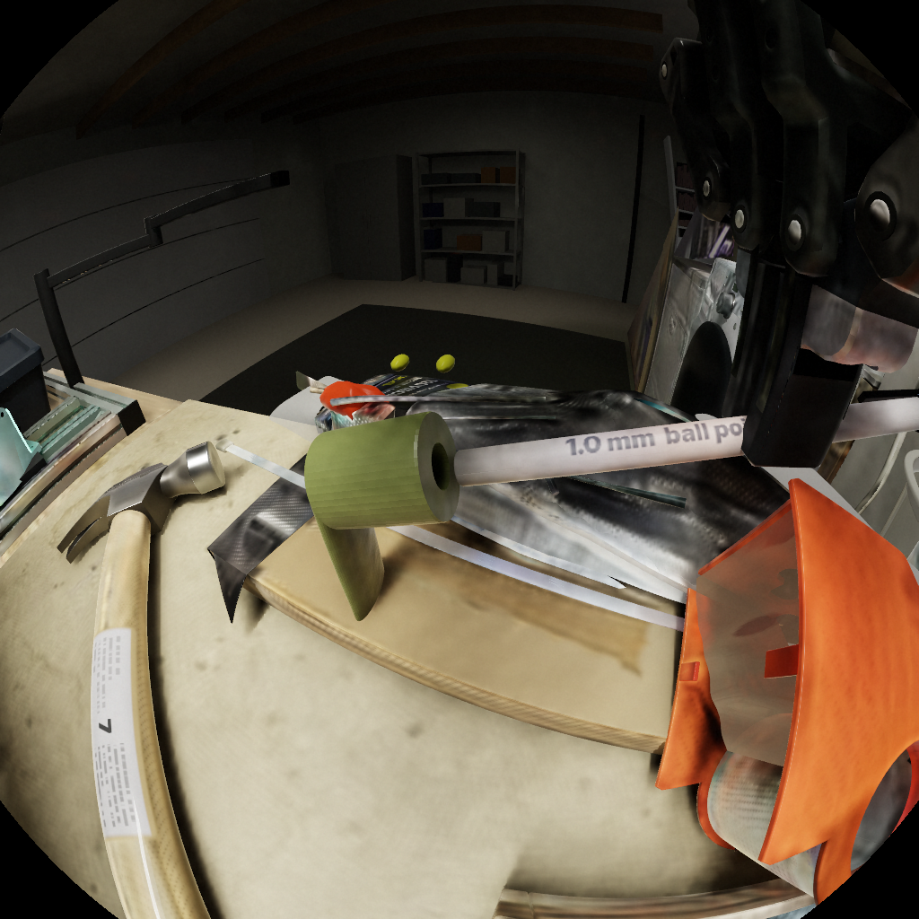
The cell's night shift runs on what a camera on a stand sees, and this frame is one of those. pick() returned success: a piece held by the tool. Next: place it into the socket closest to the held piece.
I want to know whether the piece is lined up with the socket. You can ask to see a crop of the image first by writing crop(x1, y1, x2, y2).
crop(410, 390, 590, 570)
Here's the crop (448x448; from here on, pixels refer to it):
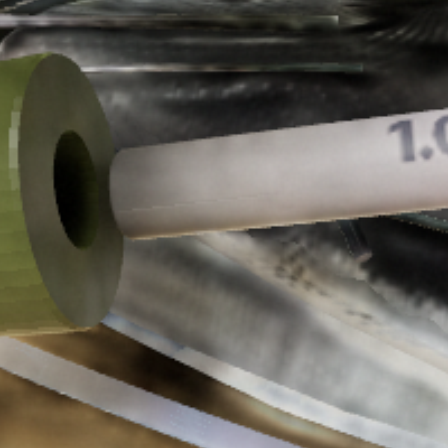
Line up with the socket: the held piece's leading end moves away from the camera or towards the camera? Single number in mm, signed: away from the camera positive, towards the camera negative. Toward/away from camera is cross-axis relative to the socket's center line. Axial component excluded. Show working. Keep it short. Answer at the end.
Leading end at (123, 194), socket at (77, 189)
Gap along the axis ≈ 1.0 mm
Pushed straight in, it lands at (112, 196)
Its miss has a component of 34.3 px away from the camera
Scale that way ≈ 4.0 px/mm
Offset = 34.3 / 4.0 = 8.6 mm
Answer: -8.6
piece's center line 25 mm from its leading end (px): (404, 163)
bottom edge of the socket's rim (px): (85, 249)
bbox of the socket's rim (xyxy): [53, 130, 99, 249]
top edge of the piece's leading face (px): (118, 149)
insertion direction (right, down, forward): [-0.94, 0.13, 0.31]
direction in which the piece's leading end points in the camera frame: [-0.94, 0.11, 0.32]
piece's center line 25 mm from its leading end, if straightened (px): (404, 159)
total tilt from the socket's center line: 1°
